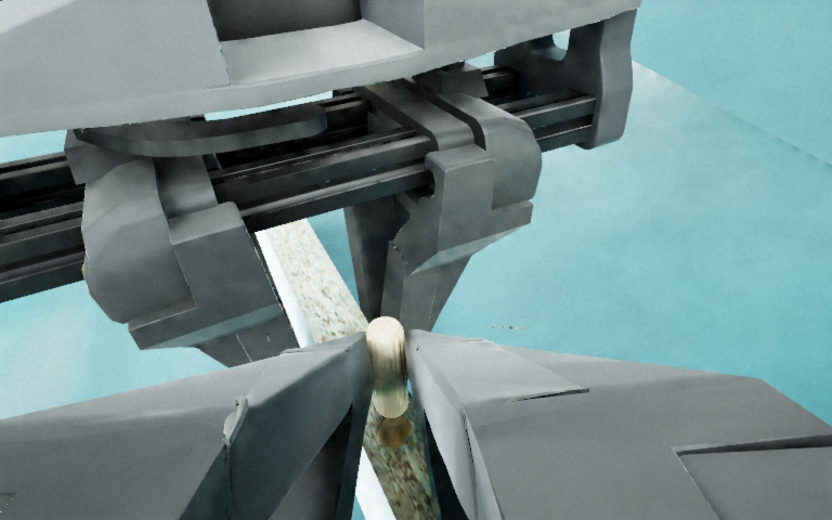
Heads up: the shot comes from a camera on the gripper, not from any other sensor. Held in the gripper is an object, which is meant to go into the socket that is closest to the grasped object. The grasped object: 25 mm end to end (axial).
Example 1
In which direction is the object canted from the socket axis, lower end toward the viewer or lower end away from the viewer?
Toward
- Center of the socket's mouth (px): (394,430)
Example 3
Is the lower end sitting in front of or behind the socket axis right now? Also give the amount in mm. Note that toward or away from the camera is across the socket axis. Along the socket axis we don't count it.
5.1 mm behind
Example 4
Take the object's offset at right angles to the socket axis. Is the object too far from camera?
Yes
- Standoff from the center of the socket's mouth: 1.3 mm
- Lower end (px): (391,408)
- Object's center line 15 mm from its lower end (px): (387,359)
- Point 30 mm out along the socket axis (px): (385,337)
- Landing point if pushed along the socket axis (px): (392,411)
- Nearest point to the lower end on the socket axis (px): (394,427)
